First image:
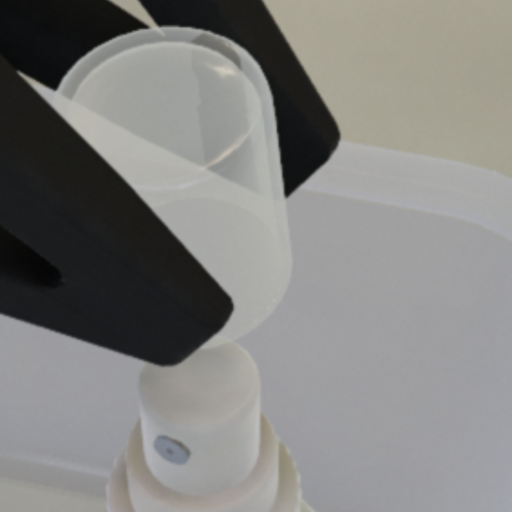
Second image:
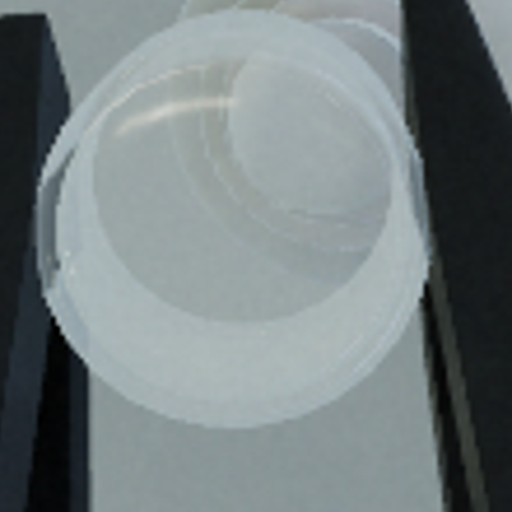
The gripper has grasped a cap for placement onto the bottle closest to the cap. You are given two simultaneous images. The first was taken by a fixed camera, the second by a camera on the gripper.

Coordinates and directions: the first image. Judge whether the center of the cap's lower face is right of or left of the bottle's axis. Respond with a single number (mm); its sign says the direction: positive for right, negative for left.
0
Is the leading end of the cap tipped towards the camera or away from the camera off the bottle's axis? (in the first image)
away
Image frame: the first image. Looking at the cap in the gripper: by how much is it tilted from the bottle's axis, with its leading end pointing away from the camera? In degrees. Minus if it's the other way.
3
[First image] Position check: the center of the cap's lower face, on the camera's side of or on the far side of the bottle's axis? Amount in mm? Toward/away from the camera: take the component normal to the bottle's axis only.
far side, 5 mm
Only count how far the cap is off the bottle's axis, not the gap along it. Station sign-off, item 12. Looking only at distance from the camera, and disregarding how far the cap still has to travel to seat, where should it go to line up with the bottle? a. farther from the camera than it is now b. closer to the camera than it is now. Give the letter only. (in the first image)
b
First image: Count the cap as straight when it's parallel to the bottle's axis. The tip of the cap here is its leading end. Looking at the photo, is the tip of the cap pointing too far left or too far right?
It's pointing too far right.
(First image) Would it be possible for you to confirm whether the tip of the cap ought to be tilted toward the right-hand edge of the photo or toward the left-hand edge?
It ought to be tilted toward the left-hand edge.
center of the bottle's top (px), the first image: (198, 377)
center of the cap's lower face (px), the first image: (192, 270)
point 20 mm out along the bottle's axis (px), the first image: (193, 261)
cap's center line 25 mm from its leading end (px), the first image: (161, 113)
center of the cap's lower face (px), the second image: (243, 176)
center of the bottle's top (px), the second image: (324, 117)
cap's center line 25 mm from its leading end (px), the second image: (232, 233)
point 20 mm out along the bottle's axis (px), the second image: (298, 135)
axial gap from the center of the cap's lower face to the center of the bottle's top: 12 mm
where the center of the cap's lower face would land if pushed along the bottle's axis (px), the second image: (263, 162)
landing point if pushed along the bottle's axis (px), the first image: (196, 340)
